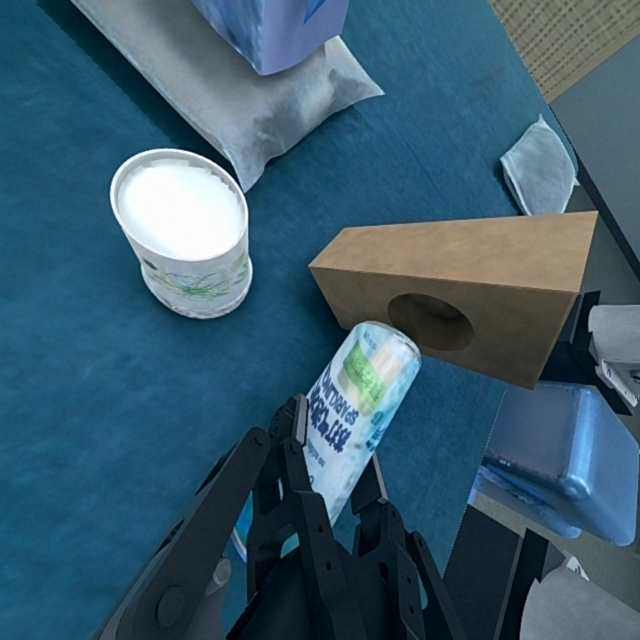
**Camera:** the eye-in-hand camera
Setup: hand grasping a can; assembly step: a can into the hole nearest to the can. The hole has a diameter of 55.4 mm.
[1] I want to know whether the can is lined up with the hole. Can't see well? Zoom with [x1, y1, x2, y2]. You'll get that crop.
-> [280, 260, 560, 540]
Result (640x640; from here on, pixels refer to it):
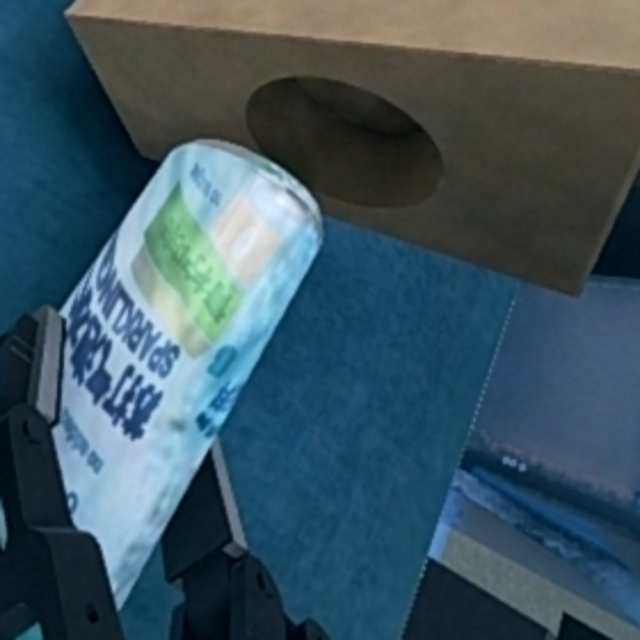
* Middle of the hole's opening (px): (333, 146)
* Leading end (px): (249, 183)
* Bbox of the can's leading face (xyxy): [186, 136, 322, 228]
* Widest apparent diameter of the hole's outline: 210 px
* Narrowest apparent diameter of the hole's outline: 112 px
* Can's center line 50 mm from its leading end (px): (169, 312)
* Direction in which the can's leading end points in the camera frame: [0.58, -0.77, 0.28]
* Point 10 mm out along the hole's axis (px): (318, 172)
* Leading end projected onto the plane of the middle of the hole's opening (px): (266, 158)
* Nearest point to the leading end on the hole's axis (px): (316, 176)
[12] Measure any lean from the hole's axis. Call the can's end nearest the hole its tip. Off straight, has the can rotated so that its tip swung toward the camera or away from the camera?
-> Toward the camera
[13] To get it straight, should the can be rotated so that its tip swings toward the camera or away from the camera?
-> Away from the camera
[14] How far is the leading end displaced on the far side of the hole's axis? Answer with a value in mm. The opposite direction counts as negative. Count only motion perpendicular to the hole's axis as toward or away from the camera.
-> 23.8
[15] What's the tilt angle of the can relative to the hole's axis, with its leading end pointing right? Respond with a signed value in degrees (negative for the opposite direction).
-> 0.2
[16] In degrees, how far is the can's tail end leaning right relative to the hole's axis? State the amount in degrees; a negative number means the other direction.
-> -0.2
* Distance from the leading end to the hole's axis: 28.3 mm
